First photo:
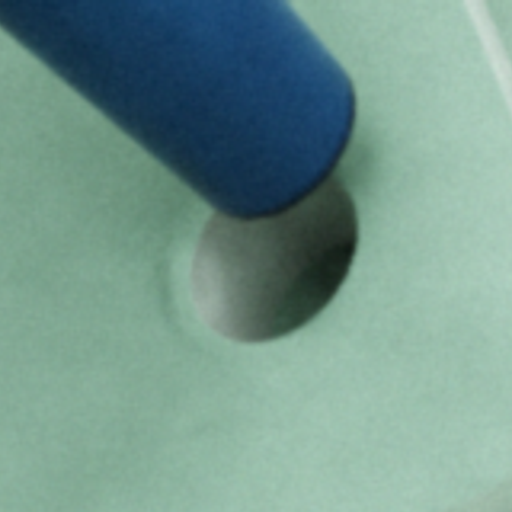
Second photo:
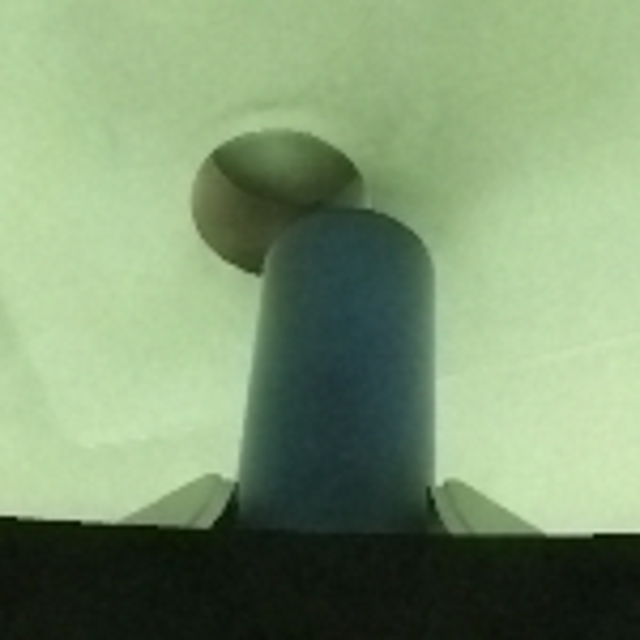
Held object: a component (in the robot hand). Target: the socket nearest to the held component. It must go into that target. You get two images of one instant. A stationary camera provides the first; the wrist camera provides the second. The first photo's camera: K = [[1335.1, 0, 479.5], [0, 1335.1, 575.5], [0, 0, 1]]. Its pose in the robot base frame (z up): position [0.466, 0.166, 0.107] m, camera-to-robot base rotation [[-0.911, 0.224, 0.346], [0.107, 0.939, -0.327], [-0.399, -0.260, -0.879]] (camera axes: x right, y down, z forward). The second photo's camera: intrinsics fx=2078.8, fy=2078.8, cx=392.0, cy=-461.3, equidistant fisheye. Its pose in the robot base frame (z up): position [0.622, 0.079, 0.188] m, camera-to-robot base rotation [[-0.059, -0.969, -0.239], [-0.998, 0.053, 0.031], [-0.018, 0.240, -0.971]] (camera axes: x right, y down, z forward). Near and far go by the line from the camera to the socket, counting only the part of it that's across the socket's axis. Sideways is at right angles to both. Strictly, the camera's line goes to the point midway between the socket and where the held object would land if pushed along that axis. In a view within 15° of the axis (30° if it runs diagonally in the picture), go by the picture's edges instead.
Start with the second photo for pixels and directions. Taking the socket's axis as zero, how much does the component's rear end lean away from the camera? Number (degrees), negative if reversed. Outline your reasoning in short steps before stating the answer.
If it were straight, the component would be seen about 34° from end-on
It's seen about 33° from end-on
Its rear end leans 34 - 33 = 1° toward the camera, so its leading end points away from the camera
=> -1
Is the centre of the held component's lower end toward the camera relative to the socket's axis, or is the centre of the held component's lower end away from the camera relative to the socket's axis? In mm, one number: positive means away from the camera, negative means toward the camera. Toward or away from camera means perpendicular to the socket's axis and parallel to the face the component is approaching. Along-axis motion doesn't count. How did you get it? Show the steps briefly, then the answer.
The second photo: leading end at (349, 276), socket at (279, 206)
The first photo: leading end at (275, 136), socket at (271, 251)
Let g be the gap along the axis, d the offset away from the second photo's camera, and s the offset to the right in the second photo
s ≈ 7.1 mm
In the second photo it looks 5.8 mm out along the axis: 0.54 g + 0.84 d - 0.03 s = 5.8
In the first photo it looks 5.8 mm out along the axis: 0.69 g - 0.52 d + 0.5 s = 5.8
Solving: g = 5.8 mm, d = 3.4 mm
=> 3.4
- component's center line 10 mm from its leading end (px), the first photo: (204, 65)
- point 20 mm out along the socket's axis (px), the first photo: (125, 123)
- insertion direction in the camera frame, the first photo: [0.40, 0.26, 0.88]
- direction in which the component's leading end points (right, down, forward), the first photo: [0.41, 0.26, 0.87]
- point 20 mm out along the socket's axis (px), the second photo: (264, 327)
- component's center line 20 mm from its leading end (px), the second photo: (341, 403)
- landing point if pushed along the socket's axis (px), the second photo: (351, 243)
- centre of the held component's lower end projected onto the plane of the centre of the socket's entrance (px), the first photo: (310, 172)
